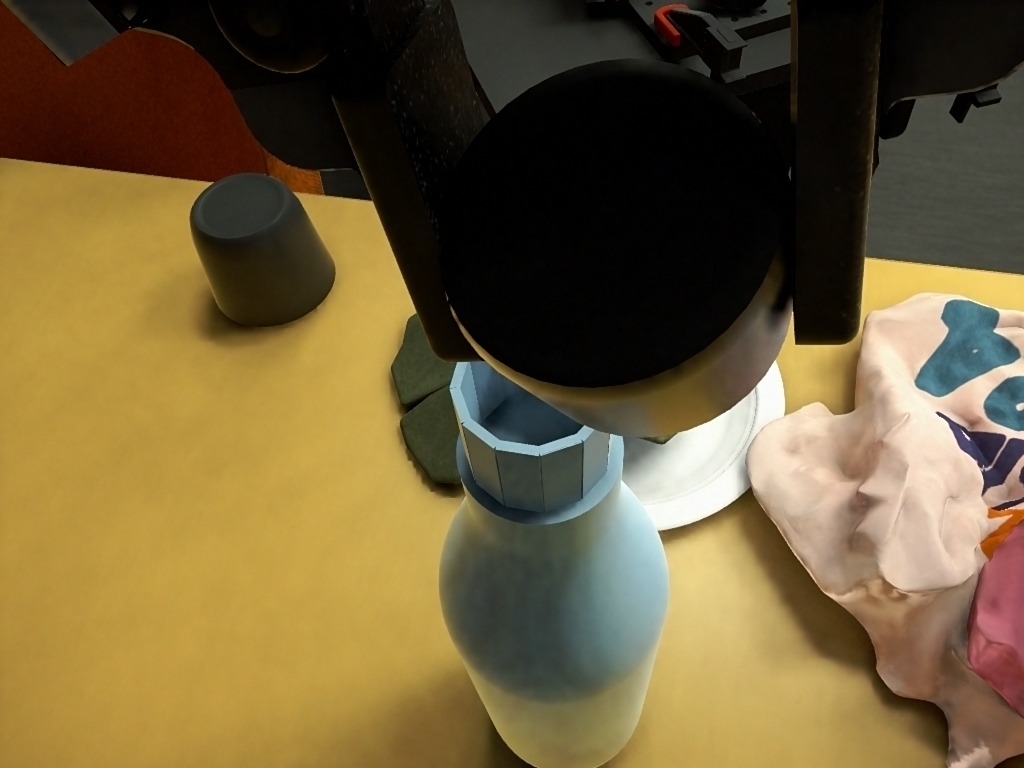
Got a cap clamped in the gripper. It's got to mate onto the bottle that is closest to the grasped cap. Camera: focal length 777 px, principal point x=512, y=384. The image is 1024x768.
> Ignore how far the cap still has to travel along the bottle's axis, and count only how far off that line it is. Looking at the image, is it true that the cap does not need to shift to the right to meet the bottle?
Yes
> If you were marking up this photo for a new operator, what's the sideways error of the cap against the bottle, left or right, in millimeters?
Right, 17.3 mm
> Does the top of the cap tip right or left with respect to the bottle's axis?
left
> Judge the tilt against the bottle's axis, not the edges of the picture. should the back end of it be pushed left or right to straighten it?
right
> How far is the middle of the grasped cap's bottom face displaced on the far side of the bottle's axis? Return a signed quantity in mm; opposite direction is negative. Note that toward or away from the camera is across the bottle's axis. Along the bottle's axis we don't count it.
-14.4
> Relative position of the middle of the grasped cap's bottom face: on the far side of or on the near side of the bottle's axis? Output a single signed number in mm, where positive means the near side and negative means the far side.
+14.4
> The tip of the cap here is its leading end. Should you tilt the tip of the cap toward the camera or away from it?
toward
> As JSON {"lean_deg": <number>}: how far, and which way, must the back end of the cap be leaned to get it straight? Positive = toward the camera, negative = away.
{"lean_deg": -22}
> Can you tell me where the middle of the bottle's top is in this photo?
x=533, y=381
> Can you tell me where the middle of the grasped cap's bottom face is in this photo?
x=644, y=299
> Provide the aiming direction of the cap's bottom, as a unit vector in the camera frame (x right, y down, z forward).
[0.32, 0.19, 0.93]
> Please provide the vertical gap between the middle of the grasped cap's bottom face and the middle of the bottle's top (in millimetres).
42.2
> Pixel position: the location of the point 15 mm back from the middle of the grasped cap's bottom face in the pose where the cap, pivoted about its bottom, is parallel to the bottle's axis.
x=653, y=217
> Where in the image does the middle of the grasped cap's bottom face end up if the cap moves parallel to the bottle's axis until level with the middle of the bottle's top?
x=626, y=449
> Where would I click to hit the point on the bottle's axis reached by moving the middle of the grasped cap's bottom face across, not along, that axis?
x=520, y=222
